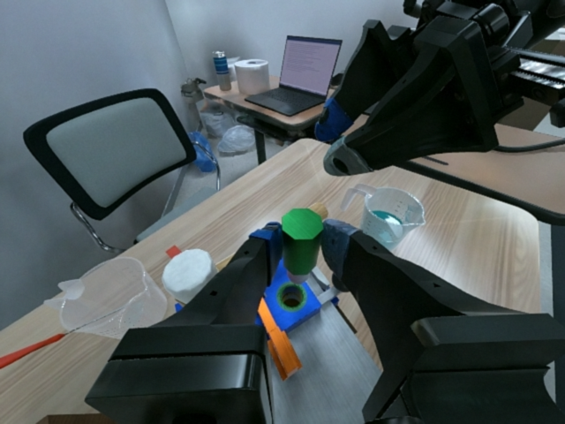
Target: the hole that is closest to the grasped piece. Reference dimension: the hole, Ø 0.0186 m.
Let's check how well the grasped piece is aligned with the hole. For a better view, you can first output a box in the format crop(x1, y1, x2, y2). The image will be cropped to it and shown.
crop(240, 200, 360, 320)
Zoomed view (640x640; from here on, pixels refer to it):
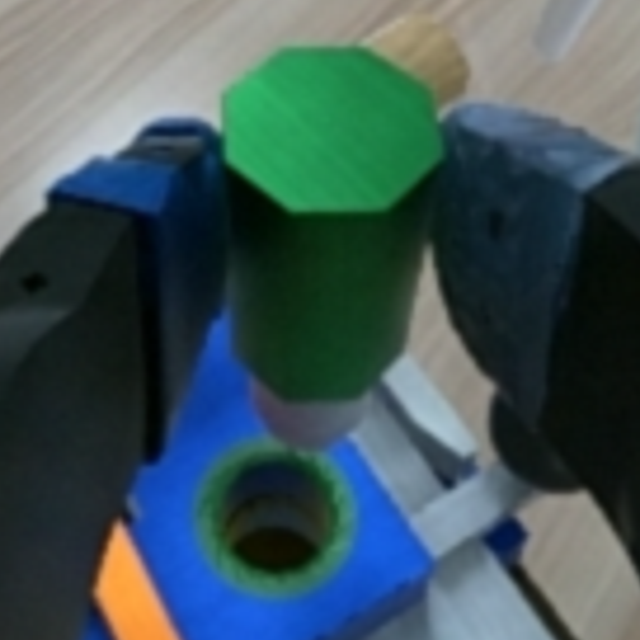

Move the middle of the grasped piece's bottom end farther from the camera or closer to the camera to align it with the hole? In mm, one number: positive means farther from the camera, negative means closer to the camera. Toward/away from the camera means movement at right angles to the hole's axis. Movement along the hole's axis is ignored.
-2.6

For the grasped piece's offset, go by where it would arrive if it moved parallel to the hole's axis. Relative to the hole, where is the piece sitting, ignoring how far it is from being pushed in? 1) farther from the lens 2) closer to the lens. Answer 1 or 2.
1

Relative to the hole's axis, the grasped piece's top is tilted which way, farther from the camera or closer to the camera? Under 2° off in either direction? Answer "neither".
neither

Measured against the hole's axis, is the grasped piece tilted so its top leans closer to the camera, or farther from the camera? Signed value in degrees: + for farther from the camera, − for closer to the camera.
-1.0
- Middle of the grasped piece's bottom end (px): (308, 405)
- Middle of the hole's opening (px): (274, 512)
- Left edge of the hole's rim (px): (214, 509)
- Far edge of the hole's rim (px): (276, 454)
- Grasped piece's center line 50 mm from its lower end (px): (324, 201)
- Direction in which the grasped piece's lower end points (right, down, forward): [0.02, 0.68, 0.73]
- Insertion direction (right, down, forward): [0.03, 0.69, 0.72]
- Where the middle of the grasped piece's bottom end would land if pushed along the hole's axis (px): (304, 498)
